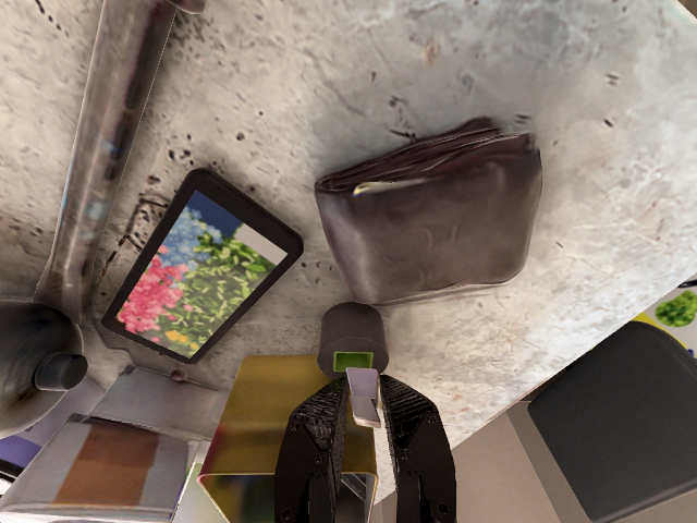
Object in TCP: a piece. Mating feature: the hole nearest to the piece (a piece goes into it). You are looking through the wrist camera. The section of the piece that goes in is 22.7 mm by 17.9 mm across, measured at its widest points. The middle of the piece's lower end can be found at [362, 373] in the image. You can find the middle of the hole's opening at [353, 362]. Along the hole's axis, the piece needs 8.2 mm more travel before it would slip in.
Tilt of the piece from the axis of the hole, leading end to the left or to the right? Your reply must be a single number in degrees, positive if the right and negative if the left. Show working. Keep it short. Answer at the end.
Leading end at [362, 373]
30 mm back along its center line: [358, 419]
If it were straight, that would be at [365, 416]
The difference has a component of 6.9 px to the left
At about 1.59 px/mm, that's 6.9 / 1.59 = 4.3 mm
Its rear end leans asin(4.3 / 30) = 8° that way, so its leading end points to the right
Final answer: 8
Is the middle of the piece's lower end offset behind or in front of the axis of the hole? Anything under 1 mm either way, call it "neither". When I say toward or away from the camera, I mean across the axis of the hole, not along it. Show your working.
Leading end at [362, 373], hole at [353, 362]
Gap along the axis ≈ 8.2 mm
Pushed straight in, it lands at [362, 363]
Its miss has a component of 1.6 px away from the viewer
Scale that way ≈ 0.86 px/mm
Offset = 1.6 / 0.86 = 1.9 mm
Final answer: Behind
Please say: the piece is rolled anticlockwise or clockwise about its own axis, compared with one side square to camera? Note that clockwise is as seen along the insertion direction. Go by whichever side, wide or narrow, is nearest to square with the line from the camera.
Anticlockwise
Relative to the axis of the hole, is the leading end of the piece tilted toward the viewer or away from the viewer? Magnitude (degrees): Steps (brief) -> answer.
Leading end at [362, 373]
30 mm back along its center line: [358, 419]
If it were straight, that would be at [365, 416]
The difference has a component of 3.9 px away from the viewer
At about 0.84 px/mm, that's 3.9 / 0.84 = 4.6 mm
Its rear end leans asin(4.6 / 30) = 9° that way, so its leading end points toward the viewer
Final answer: Toward, 9°
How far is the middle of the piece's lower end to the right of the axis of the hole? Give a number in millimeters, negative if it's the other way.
6.6
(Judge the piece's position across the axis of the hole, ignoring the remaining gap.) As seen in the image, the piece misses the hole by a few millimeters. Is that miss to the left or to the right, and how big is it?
To the right, 6.6 mm
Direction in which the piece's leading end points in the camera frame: [0.13, -0.67, 0.73]
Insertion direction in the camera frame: [-0.01, -0.55, 0.84]
